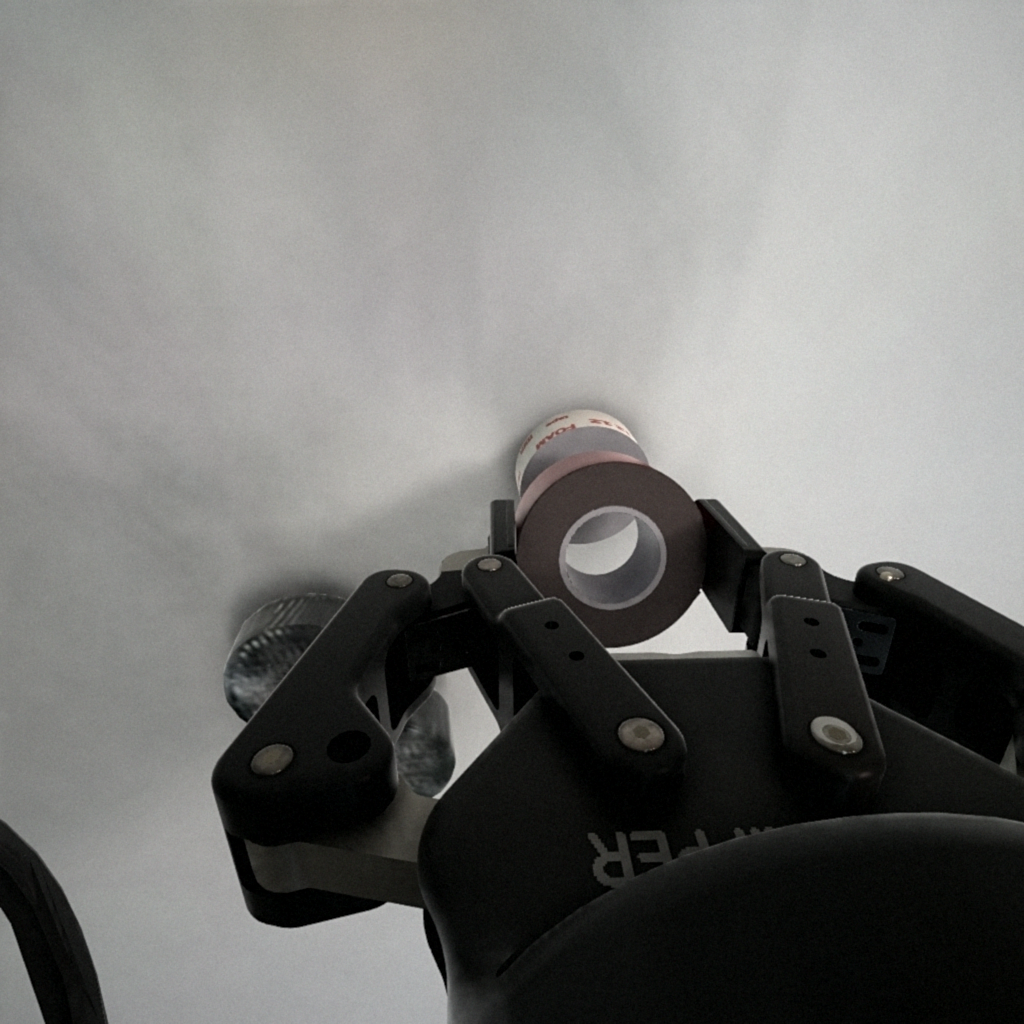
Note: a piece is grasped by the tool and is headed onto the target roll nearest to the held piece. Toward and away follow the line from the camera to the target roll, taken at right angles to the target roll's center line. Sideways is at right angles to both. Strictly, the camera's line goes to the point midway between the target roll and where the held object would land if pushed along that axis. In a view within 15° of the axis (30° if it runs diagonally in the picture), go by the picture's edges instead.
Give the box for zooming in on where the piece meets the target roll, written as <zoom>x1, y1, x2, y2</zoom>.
<zoom>450, 370, 730, 650</zoom>
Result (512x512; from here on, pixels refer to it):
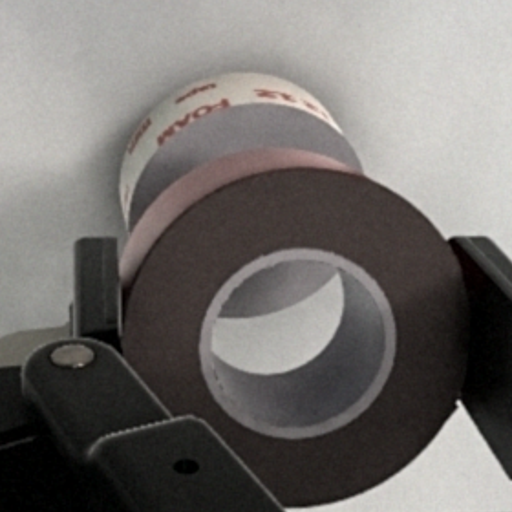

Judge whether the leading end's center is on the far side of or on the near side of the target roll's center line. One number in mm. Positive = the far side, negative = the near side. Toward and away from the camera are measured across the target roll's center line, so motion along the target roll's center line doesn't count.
+2.6

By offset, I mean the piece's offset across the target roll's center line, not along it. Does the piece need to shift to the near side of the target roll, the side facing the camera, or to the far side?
near

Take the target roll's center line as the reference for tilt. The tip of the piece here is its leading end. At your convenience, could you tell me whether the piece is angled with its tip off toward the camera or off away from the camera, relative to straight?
Away

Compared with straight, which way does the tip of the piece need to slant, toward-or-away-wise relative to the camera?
Toward the camera

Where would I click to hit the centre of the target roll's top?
[248, 216]

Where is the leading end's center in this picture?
[270, 302]

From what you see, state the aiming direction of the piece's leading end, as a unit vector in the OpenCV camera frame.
[-0.03, -0.21, 0.98]

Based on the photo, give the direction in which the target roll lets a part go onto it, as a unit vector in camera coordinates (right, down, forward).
[-0.09, -0.49, 0.86]

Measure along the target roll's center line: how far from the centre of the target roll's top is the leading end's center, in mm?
25.4 mm

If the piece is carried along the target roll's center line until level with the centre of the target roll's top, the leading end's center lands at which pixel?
[241, 232]

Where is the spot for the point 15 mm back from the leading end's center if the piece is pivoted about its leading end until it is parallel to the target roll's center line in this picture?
[291, 352]
